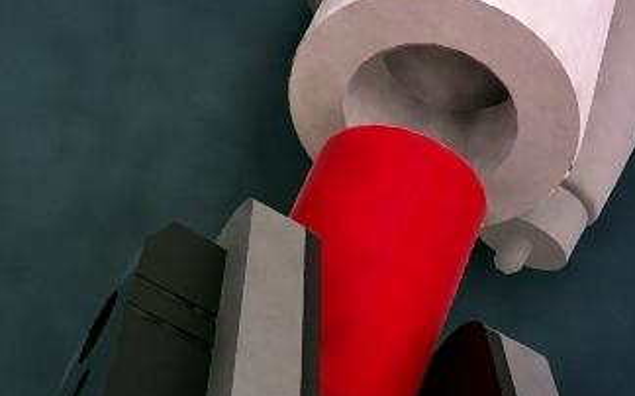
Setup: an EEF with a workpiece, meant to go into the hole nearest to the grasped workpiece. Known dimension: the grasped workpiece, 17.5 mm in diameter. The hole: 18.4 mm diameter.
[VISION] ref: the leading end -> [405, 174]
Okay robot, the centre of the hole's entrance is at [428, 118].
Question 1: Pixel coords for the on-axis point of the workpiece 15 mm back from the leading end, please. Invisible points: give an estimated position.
[352, 299]

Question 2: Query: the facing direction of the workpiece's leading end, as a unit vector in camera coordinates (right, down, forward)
[0.40, -0.83, 0.39]

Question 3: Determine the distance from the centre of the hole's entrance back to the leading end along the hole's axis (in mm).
9.6

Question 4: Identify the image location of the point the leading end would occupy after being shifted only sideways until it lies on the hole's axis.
[406, 175]

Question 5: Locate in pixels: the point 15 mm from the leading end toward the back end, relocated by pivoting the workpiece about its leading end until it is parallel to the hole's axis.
[366, 276]

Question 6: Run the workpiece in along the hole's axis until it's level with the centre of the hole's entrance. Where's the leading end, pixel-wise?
[427, 117]

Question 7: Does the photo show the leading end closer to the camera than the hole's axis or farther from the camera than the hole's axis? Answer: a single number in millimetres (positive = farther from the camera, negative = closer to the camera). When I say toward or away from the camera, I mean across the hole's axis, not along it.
-0.1

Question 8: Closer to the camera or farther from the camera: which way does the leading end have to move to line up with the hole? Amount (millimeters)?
0.1 mm farther

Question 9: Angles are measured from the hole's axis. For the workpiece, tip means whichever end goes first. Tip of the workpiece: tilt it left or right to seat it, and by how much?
Left by 2°

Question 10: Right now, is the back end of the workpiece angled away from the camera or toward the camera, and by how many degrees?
Away from the camera, 17 degrees
